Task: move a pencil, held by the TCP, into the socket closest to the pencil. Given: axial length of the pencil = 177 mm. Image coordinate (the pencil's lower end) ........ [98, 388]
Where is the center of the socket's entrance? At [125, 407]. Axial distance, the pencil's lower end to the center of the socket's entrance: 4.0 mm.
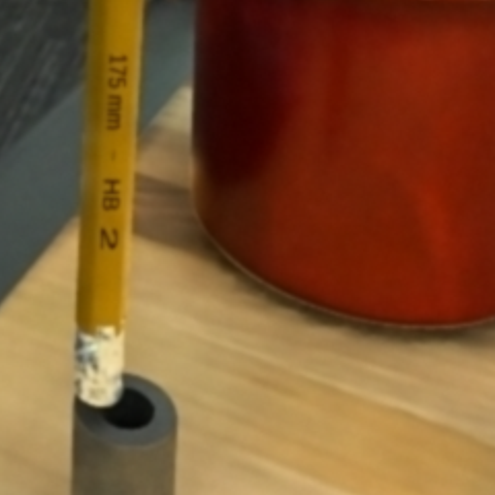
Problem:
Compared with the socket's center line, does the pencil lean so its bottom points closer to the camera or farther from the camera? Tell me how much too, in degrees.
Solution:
1 deg farther
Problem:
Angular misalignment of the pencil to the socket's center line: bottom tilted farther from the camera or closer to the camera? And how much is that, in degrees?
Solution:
1 deg farther
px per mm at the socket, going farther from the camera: 4.5
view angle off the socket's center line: 51 deg
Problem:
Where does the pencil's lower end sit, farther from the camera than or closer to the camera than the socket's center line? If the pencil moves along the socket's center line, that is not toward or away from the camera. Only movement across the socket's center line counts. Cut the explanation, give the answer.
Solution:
closer
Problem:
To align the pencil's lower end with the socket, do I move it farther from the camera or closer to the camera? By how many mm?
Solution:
1.6 mm farther
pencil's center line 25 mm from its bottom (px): [104, 249]
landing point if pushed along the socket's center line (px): [97, 411]
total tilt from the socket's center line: 2 deg
